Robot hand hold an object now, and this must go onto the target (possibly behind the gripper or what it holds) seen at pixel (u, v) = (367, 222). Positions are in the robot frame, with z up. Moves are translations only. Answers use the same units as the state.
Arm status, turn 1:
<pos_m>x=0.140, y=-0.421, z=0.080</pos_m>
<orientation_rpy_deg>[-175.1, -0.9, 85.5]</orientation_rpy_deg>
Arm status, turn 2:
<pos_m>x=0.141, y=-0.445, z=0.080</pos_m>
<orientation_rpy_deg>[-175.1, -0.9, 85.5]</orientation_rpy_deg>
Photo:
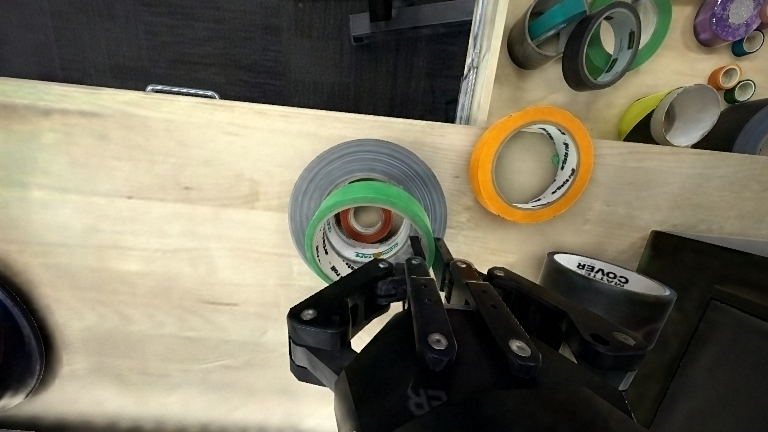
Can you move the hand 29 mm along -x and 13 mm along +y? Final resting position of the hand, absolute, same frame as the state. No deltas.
x=0.112, y=-0.432, z=0.080
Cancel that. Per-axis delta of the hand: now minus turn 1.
x=0.001, y=-0.024, z=0.000
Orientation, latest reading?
[-175.1, -0.9, 85.5]
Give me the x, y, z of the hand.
x=0.141, y=-0.445, z=0.080
